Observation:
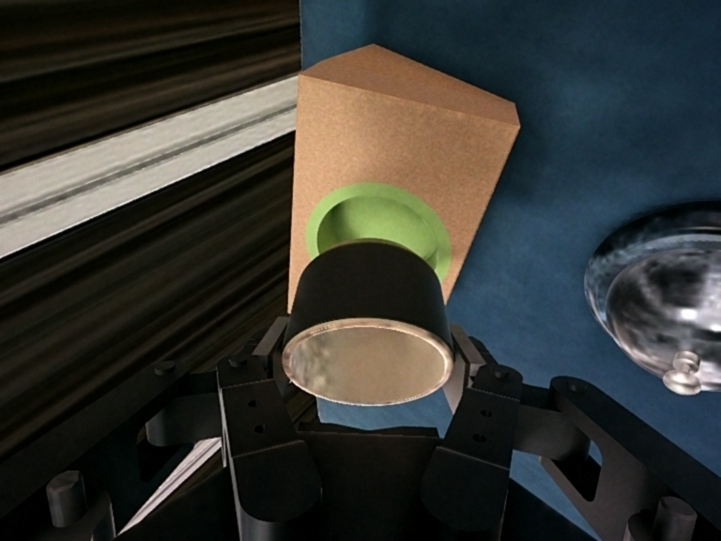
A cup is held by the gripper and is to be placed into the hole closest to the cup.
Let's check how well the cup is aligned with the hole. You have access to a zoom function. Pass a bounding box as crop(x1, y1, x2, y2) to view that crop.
crop(260, 80, 570, 390)
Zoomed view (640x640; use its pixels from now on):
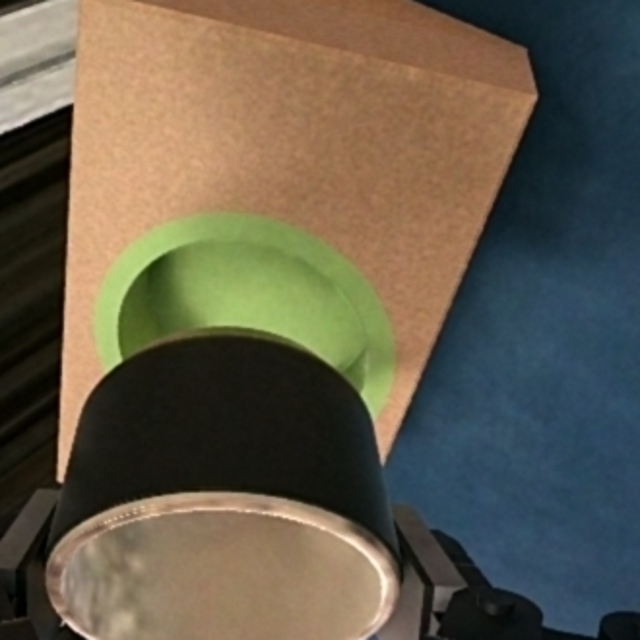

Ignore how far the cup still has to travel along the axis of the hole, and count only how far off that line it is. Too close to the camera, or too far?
Too close.

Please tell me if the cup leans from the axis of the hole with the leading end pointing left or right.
left

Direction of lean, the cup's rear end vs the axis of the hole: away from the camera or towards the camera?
away

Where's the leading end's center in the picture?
x=225, y=411

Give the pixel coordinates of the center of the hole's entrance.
x=238, y=354

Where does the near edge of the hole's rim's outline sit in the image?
x=277, y=247

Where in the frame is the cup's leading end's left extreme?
x=105, y=390

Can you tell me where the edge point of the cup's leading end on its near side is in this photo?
x=261, y=325

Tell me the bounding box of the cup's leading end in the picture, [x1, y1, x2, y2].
[104, 321, 348, 482]

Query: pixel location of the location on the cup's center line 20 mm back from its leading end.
x=223, y=493

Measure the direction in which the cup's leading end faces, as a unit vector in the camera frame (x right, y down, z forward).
[0.03, -0.74, 0.67]

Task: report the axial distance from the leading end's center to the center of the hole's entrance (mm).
32.1

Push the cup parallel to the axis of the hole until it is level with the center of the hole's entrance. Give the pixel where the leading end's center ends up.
x=256, y=326
